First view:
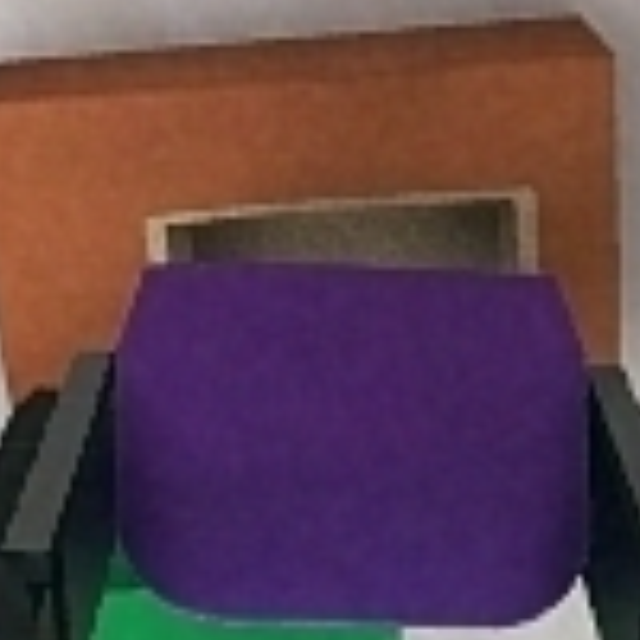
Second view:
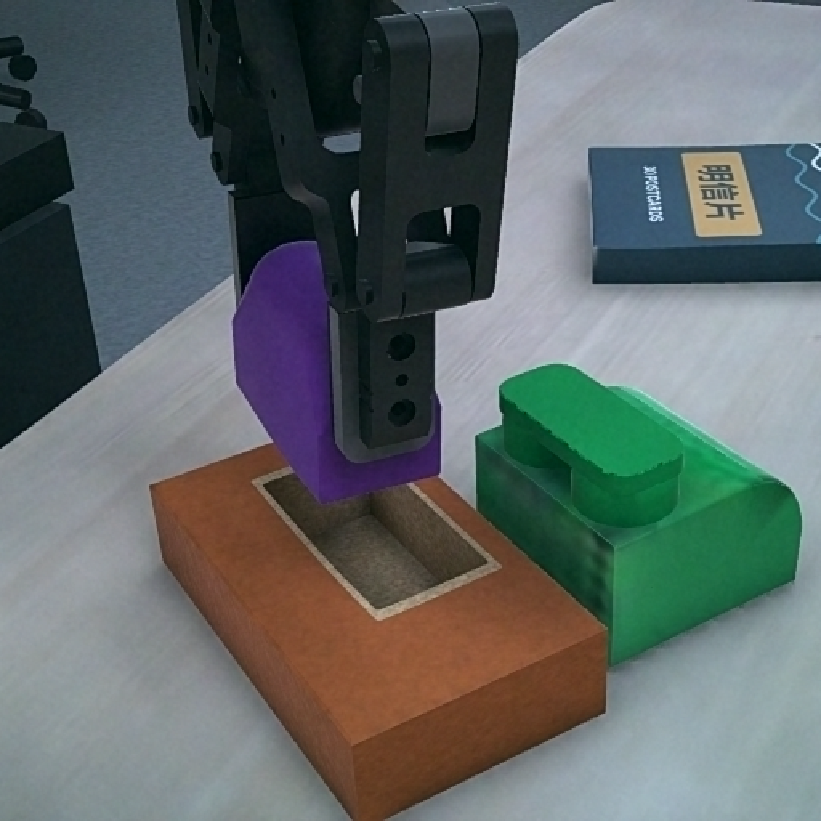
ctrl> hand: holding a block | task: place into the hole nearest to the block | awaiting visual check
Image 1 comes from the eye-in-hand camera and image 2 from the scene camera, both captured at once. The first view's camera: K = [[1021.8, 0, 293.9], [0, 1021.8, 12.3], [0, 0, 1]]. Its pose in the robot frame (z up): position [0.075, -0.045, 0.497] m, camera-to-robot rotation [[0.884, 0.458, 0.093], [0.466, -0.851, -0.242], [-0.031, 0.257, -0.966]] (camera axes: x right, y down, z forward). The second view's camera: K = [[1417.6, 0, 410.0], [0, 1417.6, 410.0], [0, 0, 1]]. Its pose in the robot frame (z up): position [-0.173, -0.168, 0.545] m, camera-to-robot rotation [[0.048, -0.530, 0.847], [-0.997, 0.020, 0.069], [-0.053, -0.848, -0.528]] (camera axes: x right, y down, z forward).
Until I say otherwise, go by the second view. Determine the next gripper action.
Swing the block's rear end 3.7 degrees left, pivoting on its leading end. Roll it 6.4 degrees counterclockwise, as seen from its rear end. Shift the block 7 mm right and 3 mm away from the camera. Then push it straight in.
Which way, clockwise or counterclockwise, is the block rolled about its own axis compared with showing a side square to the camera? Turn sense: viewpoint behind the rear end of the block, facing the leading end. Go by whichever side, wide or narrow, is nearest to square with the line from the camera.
Counterclockwise
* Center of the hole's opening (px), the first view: (345, 289)
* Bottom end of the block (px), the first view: (347, 349)
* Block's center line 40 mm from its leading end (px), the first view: (352, 564)
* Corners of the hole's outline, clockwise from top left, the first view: (163, 221), (517, 195), (523, 357), (184, 378)
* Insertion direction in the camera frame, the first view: [0.03, -0.26, 0.97]
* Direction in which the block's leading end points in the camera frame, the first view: [0.03, -0.32, 0.95]
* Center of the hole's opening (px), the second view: (369, 522)
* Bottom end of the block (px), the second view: (331, 429)
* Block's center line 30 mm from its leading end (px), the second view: (329, 321)
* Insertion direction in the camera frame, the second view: [0.05, 0.85, 0.53]
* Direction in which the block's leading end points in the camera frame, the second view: [-0.01, 0.86, 0.51]
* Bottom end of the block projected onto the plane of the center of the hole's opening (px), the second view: (341, 532)
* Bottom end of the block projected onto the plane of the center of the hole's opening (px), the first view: (344, 250)
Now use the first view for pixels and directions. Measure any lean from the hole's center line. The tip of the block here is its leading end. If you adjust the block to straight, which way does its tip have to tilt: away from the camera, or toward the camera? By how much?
Away from the camera, 3.9 degrees
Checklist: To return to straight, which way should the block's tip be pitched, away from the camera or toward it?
The tip should be pitched 3.9° away from the camera.
